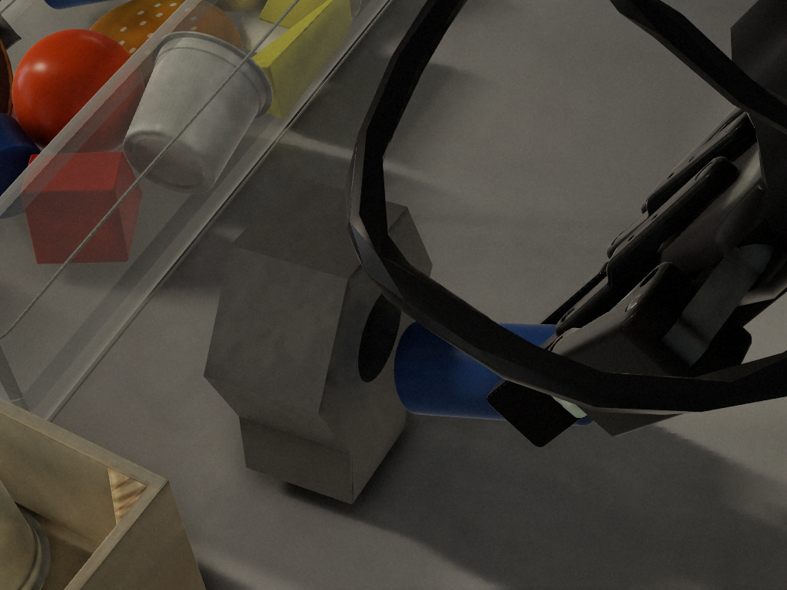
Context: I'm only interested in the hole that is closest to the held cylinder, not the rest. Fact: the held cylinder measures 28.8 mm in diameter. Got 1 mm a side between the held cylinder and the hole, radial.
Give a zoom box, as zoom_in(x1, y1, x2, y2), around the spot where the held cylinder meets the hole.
zoom_in(260, 190, 530, 460)
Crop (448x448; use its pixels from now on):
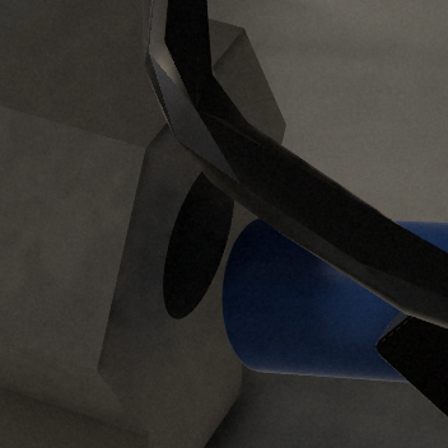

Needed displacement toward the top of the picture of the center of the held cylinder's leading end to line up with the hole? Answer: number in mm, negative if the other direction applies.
6.3

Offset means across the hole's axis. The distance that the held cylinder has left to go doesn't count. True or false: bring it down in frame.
False

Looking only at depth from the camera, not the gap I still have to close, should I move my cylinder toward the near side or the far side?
Toward the near side.

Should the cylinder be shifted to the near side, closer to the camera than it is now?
Yes

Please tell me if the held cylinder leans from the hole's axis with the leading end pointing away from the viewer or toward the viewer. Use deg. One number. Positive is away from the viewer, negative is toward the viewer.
13

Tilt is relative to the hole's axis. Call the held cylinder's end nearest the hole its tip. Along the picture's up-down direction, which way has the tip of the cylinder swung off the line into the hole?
Downward

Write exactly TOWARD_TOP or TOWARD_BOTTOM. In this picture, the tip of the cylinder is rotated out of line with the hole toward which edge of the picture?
TOWARD_BOTTOM
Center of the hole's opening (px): [199, 239]
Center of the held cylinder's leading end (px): [259, 293]
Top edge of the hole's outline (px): [223, 160]
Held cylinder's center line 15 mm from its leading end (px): [330, 297]
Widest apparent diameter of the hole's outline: 166 px
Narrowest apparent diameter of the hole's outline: 55 px
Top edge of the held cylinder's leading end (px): [268, 216]
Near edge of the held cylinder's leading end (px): [219, 285]
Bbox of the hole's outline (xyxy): [163, 160, 234, 319]
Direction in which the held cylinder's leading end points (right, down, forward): [-0.85, -0.02, 0.52]
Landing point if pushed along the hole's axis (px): [194, 273]
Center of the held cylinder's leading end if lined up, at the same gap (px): [265, 259]
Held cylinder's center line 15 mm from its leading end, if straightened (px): [334, 316]
